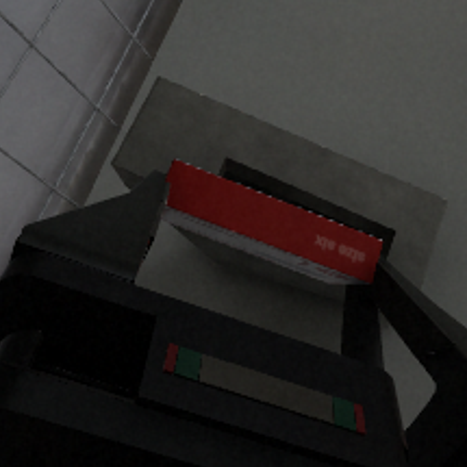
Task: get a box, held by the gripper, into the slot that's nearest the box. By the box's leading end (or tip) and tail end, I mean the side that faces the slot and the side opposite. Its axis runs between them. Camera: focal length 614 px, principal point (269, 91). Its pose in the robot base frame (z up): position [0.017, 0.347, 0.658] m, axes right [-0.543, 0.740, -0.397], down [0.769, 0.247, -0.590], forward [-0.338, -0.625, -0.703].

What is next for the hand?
Swing the box's tail end 9.9 degrees left and 3.8 degrees up in the image, pivoting on its leading end. Turn it 4.5 degrees clockwise, as seen from its tail end. Move the box 20.2 mm right and 8.4 mm up in the image. Then slide it straight in.
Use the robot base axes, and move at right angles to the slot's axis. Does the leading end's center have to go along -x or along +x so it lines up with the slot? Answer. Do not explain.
-x
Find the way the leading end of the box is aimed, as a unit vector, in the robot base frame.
[0.04, -0.69, -0.72]
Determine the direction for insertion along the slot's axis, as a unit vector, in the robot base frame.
[0.00, -0.55, -0.83]
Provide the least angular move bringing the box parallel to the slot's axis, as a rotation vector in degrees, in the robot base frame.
[10, 2, -1]
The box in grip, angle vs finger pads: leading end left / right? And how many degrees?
Right, 1.4 degrees
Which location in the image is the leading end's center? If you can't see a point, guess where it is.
(246, 231)
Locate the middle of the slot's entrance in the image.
(303, 211)
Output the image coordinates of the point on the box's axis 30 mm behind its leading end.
(268, 224)
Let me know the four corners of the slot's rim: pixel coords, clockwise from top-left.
(225, 156), (396, 230), (383, 267), (209, 191)
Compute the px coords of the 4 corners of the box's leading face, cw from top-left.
(163, 178), (339, 246), (329, 283), (147, 215)
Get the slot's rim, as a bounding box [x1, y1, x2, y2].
[209, 156, 396, 267]
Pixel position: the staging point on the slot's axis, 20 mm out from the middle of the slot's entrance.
(311, 200)
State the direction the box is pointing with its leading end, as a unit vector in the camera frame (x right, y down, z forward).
[-0.25, 0.28, 0.93]
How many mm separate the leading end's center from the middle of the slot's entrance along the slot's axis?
Unclear when looking along the axis: roughly 0 to 22 mm. A side view would help.
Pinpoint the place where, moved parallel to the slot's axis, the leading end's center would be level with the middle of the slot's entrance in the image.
(246, 234)
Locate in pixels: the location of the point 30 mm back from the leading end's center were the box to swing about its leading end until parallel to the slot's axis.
(251, 216)
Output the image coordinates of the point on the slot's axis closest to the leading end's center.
(305, 207)
